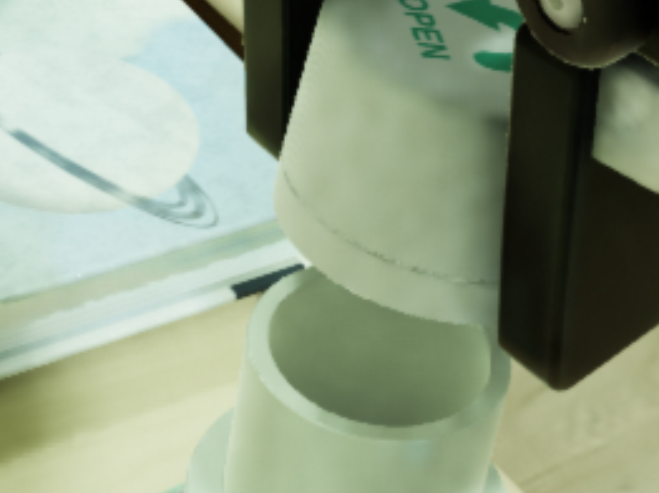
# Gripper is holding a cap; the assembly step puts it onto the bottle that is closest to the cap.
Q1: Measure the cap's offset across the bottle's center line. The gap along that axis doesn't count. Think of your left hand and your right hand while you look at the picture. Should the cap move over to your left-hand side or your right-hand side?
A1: It should move over to the left-hand side.

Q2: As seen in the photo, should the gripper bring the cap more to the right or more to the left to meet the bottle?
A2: It should bring it more to the left.

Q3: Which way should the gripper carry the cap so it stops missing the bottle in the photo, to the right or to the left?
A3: It should carry it to the left.

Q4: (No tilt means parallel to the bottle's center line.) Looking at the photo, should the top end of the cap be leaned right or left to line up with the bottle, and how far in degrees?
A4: Left, 3°

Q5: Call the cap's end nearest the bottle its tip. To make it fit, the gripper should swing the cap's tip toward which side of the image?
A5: Right

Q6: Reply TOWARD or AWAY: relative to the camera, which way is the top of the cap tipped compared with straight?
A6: AWAY

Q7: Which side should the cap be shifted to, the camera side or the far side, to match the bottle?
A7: The camera side, 5.2 mm.

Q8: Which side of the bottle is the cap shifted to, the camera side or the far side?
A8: The far side, 5.2 mm.

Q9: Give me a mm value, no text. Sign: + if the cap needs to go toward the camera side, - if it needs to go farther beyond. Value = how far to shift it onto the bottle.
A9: 5.2
